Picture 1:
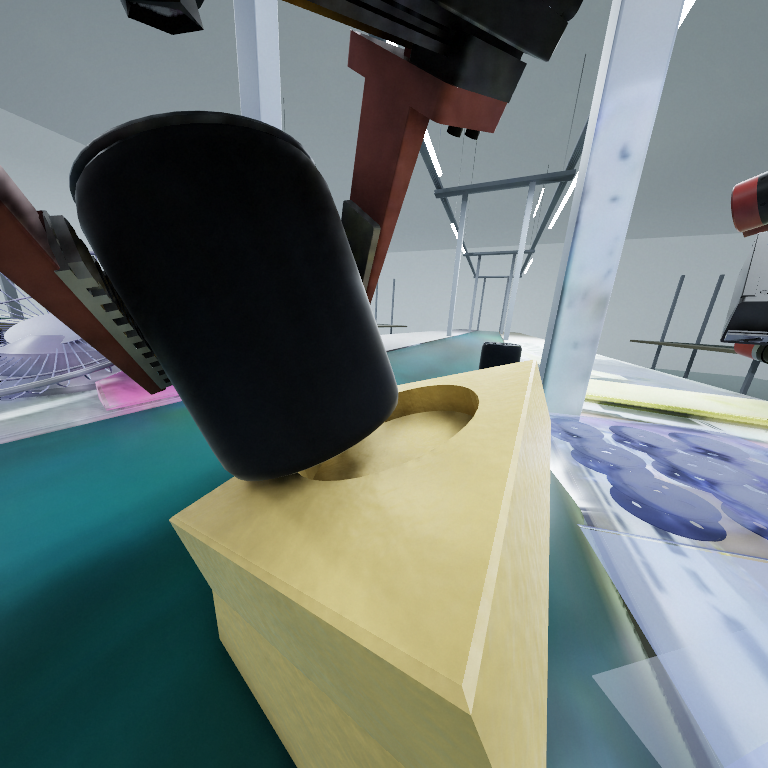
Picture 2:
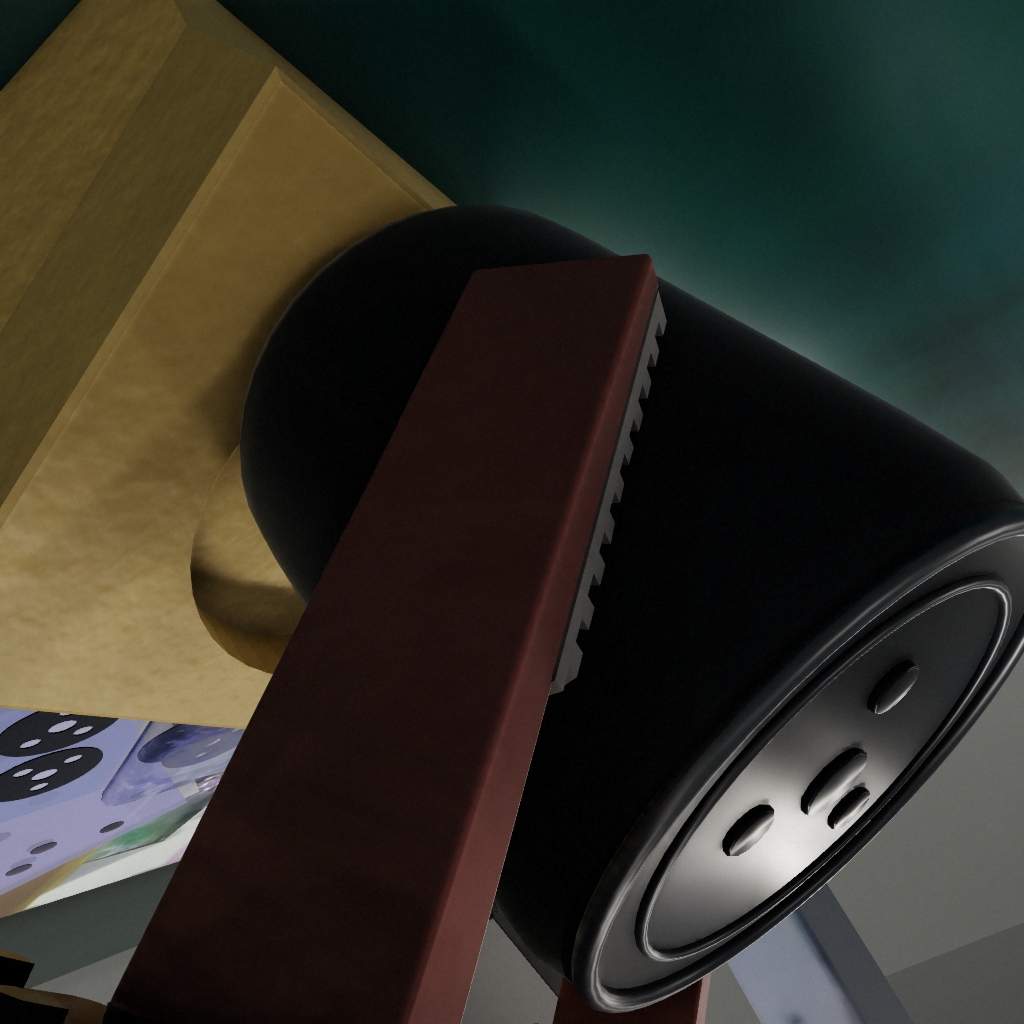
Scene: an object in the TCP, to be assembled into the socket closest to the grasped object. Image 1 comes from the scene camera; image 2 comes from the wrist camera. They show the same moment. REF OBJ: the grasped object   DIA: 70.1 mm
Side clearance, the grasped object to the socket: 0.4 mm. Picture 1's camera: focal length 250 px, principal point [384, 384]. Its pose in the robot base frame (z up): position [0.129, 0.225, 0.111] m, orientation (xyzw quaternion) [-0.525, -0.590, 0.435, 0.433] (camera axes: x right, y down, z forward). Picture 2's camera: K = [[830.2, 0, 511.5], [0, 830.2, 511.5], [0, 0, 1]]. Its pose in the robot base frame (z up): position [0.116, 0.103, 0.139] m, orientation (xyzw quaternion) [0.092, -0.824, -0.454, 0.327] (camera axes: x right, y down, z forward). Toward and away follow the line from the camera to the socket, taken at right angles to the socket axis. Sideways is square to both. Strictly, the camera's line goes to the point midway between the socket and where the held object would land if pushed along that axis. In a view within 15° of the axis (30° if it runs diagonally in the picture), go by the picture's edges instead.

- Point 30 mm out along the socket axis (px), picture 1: [356, 347]
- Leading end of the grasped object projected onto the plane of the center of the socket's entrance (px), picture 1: [325, 436]
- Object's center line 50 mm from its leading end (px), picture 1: [266, 305]
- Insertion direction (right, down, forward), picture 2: [-0.60, -0.52, 0.61]

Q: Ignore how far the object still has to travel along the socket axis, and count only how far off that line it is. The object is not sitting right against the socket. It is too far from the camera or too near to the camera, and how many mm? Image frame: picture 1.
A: Too far from the camera, by 10.8 mm.

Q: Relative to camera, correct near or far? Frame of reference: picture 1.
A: Near
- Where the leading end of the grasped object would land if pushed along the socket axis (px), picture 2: [421, 395]
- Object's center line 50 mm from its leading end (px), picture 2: [626, 586]
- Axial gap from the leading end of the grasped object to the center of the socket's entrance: 4.7 mm
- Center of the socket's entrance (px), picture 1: [384, 420]
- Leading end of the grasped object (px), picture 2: [436, 407]
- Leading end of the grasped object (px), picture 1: [321, 426]

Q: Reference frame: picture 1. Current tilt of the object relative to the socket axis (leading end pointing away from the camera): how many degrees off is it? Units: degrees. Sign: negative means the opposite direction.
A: 4

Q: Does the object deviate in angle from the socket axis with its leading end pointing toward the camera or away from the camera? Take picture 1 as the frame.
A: Away
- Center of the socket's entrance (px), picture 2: [384, 524]
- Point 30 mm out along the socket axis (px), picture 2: [478, 622]

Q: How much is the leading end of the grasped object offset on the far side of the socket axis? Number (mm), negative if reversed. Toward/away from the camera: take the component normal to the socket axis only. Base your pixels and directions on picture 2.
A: -15.2
